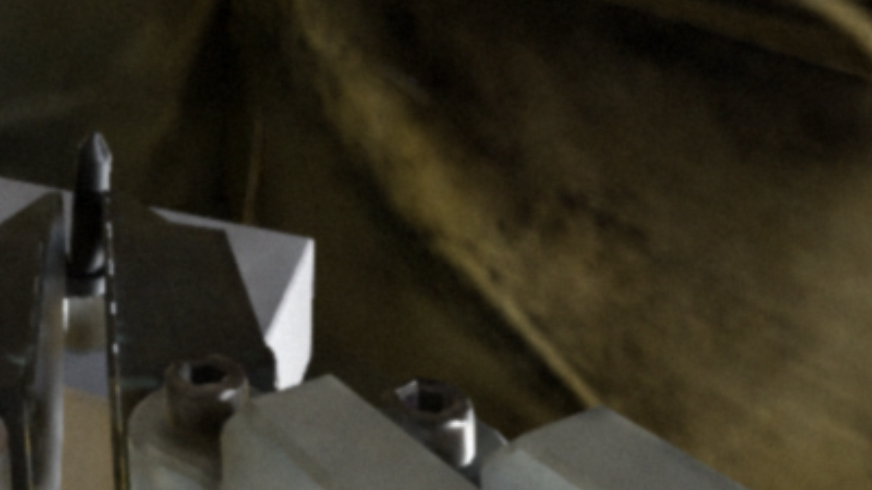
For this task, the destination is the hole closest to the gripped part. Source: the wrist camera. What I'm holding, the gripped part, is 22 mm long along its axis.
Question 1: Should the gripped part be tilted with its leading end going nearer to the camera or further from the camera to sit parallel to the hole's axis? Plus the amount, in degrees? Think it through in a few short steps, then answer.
If it were straight, the gripped part would be seen about 56° from end-on
It's seen about 56° from end-on
Its rear end leans 56 - 56 = 0°
So: 0 degrees
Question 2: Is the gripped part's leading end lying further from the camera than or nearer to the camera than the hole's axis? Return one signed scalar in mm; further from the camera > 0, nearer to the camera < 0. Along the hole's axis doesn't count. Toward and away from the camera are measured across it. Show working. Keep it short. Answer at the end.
Leading end at [84, 282], hole at [86, 321]
Gap along the axis ≈ 1.2 mm
Pushed straight in, it lands at [84, 290]
Its miss has a component of 30.9 px further from the camera
Scale that way ≈ 4.64 px/mm
Offset = 30.9 / 4.64 = 6.7 mm
So: 6.7
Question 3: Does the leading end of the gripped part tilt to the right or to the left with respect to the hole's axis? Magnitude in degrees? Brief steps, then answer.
Leading end at [84, 282]
20 mm back along its center line: [93, 146]
If it were straight, that would be at [78, 145]
The difference has a component of 15.1 px to the right
At about 7.84 px/mm, that's 15.1 / 7.84 = 1.9 mm
Its rear end leans asin(1.9 / 20) = 5° that way, so its leading end points to the left
So: left, 5 degrees
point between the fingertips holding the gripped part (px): [84, 207]
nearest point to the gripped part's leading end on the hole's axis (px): [85, 313]
